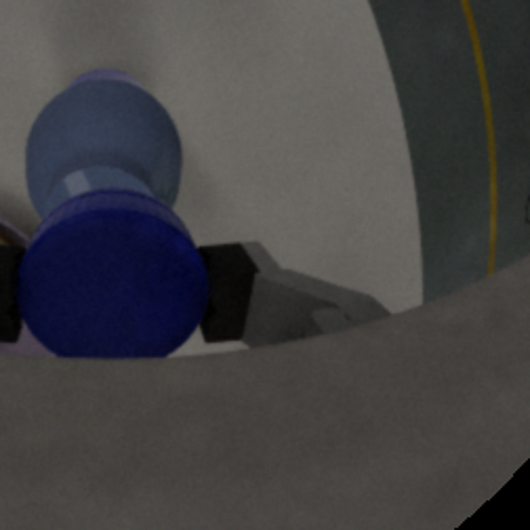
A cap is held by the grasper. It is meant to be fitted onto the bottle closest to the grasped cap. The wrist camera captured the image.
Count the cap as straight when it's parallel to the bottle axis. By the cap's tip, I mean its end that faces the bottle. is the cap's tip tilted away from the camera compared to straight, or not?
yes

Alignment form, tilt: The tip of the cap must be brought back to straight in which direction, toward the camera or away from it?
The tip must be brought back 8° toward the camera.

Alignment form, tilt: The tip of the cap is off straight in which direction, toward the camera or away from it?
The tip is off straight by 8° away from the camera.

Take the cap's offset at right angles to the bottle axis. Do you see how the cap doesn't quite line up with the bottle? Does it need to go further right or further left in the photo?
It needs to go further left.

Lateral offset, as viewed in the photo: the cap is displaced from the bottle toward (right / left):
Right

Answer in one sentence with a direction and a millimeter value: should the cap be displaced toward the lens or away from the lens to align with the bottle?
It should be displaced 1.9 mm toward the lens.

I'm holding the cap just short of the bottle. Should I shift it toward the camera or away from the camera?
I should shift it toward the camera.
